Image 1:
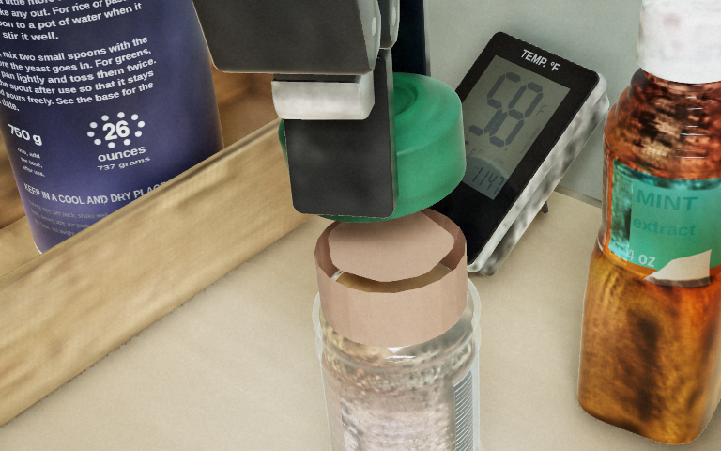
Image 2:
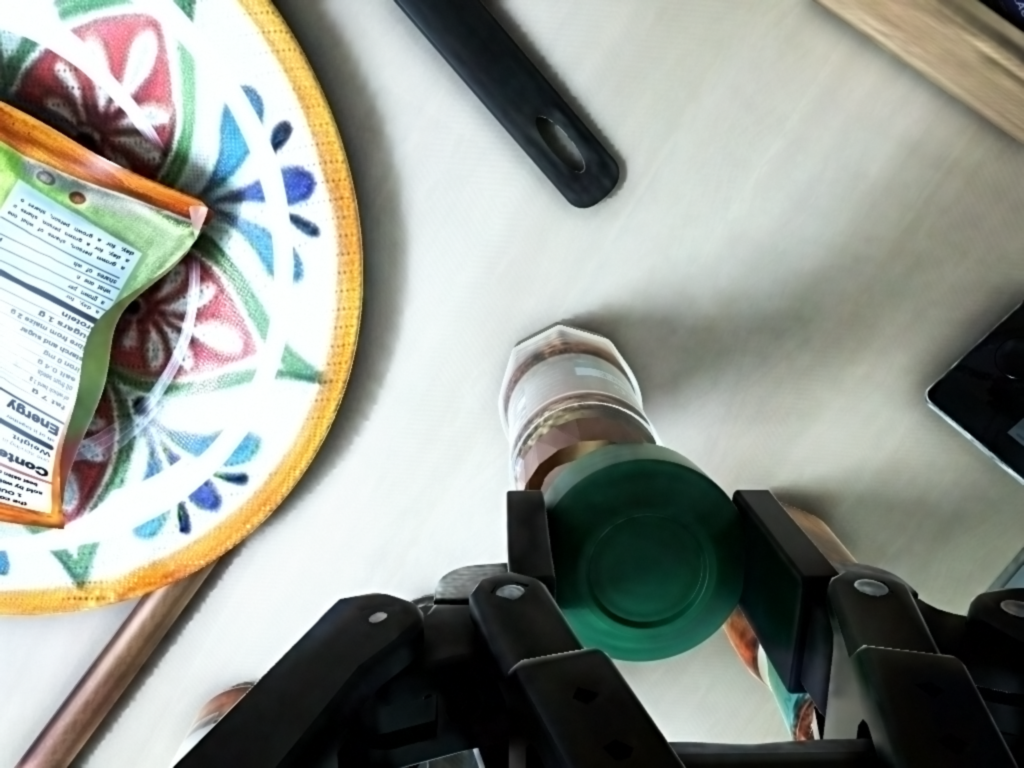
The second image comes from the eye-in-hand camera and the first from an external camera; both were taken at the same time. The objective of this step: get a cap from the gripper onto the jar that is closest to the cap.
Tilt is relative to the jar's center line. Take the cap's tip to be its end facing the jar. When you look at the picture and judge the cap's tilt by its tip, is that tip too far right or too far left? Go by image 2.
The tip is too far left.
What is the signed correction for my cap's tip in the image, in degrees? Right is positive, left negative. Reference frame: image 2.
2.2°
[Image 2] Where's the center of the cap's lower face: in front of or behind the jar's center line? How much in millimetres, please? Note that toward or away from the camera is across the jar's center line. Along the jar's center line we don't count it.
0.6 mm in front
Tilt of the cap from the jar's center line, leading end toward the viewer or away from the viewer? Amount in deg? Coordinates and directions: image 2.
4.7° away
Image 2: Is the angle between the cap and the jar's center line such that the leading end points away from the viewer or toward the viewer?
away
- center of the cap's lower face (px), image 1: (379,174)
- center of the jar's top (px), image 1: (388,241)
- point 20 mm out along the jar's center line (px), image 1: (383,168)
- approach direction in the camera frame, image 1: [0.08, 0.82, 0.57]
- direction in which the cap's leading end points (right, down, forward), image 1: [0.16, 0.83, 0.54]
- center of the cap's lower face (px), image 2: (630,534)
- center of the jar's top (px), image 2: (596,513)
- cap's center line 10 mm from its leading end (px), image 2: (638,552)
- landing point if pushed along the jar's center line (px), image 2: (620,504)
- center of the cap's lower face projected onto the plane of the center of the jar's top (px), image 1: (383,227)
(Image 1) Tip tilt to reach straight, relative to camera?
1.8° away from the camera.
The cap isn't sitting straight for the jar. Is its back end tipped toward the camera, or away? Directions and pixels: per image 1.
Away
